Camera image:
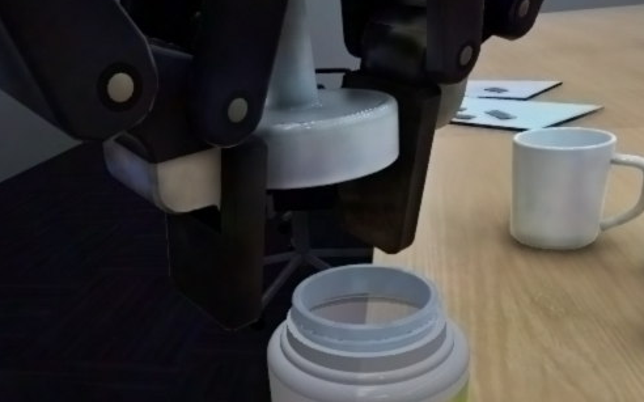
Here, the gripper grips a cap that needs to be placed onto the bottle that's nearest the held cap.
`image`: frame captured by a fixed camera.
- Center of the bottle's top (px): x=364, y=292
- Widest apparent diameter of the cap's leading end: 201 px
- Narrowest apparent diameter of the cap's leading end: 51 px
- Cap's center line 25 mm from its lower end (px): x=287, y=25
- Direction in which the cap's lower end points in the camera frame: [0.10, 0.90, 0.42]
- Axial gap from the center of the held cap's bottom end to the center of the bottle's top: 34 mm
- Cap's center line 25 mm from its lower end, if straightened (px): x=287, y=25
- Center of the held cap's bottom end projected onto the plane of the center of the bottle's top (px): x=308, y=310
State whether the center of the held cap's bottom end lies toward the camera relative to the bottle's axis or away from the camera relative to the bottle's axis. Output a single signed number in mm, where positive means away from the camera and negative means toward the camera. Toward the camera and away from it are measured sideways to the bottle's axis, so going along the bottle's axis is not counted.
-8
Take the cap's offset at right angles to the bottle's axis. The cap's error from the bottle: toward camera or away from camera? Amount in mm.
Toward camera, 8 mm.
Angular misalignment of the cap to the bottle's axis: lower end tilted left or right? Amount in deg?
0 degrees
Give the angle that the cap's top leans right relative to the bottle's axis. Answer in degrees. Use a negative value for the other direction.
0
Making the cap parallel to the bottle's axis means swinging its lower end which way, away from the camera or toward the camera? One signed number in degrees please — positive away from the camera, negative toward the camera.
-1
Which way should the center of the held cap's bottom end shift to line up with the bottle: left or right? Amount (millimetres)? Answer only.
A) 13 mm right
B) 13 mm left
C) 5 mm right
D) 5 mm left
A
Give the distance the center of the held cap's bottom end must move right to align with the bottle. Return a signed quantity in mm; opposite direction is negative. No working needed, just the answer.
13
